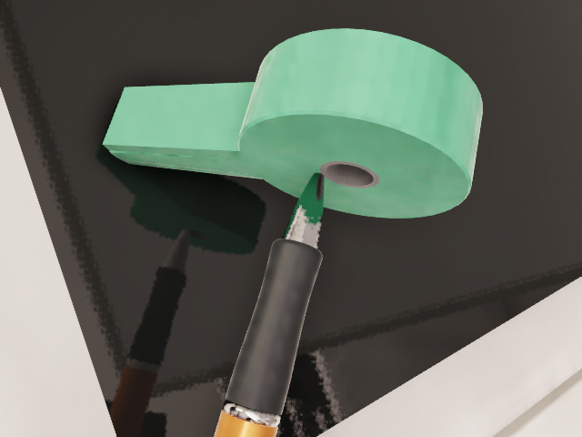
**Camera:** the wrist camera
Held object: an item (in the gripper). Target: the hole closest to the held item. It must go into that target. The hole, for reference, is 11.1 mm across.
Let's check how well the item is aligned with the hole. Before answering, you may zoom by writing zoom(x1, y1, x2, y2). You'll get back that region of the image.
zoom(270, 120, 430, 280)
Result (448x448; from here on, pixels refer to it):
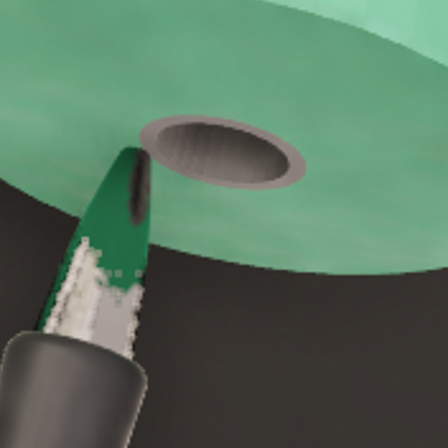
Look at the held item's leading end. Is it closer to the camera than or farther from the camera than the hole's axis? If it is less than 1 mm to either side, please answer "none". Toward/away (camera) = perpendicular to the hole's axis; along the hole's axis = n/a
farther
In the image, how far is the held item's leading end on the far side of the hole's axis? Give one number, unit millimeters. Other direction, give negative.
+3.0
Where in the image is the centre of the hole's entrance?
(221, 154)
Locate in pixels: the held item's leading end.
(136, 152)
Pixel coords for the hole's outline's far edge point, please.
(214, 178)
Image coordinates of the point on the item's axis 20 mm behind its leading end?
(72, 378)
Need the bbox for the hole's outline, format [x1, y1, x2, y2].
[155, 123, 289, 182]
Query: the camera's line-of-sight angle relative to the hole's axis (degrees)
67°
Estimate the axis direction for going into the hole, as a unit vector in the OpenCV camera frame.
[0.24, -0.93, 0.29]
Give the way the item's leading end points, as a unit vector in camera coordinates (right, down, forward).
[0.27, -0.93, 0.26]
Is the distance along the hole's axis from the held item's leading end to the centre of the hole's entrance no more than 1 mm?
yes
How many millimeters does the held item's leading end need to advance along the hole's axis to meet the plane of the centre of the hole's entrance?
0.3 mm
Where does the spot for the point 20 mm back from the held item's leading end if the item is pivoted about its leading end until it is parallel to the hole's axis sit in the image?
(80, 378)
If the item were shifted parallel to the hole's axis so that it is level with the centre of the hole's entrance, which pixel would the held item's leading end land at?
(137, 149)
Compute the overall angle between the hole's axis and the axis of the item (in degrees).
3°
